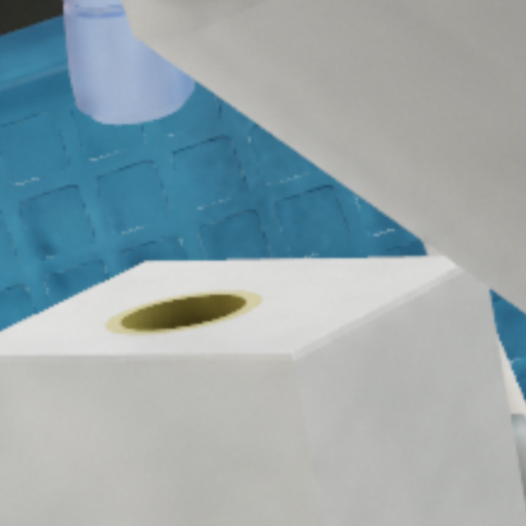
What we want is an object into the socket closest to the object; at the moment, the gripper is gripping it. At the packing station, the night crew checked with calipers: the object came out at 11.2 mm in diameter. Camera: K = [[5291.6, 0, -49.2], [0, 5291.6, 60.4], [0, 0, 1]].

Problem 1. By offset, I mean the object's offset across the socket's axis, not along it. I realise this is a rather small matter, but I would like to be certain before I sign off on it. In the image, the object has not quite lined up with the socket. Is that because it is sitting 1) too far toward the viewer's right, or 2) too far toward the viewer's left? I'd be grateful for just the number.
2
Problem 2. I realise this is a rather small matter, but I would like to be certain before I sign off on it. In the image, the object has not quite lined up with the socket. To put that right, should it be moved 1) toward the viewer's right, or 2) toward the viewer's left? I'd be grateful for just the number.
1
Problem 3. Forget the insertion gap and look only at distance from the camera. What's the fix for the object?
Move it away from the camera.
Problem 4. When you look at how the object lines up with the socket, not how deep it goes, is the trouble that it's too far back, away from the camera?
No
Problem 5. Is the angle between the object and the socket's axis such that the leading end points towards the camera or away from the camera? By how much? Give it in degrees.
away, 8°
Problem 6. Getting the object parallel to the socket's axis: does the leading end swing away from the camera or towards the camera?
towards
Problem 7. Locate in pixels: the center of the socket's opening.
(183, 312)
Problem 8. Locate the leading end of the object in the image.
(137, 108)
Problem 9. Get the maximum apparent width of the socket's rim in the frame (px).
128 px
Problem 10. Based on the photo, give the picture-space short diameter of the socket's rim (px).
28 px
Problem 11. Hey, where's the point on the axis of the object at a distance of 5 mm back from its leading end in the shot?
(129, 56)
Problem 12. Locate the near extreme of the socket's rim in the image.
(186, 326)
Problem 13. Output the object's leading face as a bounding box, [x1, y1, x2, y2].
[79, 87, 196, 129]
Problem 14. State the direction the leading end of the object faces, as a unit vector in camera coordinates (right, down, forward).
[0.17, 0.94, 0.30]
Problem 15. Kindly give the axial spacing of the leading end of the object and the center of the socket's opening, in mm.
20.2 mm
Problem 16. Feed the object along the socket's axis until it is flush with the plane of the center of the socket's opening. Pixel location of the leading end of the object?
(176, 321)
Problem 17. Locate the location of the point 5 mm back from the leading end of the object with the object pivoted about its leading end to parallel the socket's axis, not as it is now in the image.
(128, 54)
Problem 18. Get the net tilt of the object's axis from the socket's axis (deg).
8°
